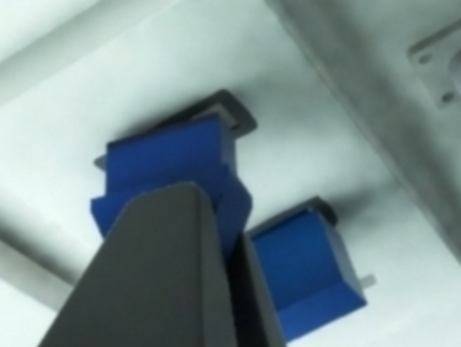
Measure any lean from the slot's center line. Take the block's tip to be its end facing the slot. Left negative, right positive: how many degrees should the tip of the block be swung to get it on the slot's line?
-12°
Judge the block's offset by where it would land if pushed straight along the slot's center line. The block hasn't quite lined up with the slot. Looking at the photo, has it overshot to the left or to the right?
It has overshot to the left.
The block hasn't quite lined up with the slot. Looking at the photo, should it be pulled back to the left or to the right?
It should be pulled back to the right.
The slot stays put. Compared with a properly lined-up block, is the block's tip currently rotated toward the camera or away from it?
The tip is rotated 3° toward the camera.
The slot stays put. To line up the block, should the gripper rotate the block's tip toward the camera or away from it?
Rotate the tip 3° away from the camera.
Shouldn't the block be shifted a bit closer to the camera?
No
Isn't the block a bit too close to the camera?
Yes
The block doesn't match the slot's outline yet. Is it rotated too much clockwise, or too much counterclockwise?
It's rotated too much clockwise.
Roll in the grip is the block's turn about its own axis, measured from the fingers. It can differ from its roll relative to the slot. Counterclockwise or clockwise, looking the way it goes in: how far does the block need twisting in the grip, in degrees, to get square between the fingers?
counterclockwise, 5 degrees
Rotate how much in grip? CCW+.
+5°
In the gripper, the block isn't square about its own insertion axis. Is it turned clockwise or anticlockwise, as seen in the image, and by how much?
clockwise, 5°
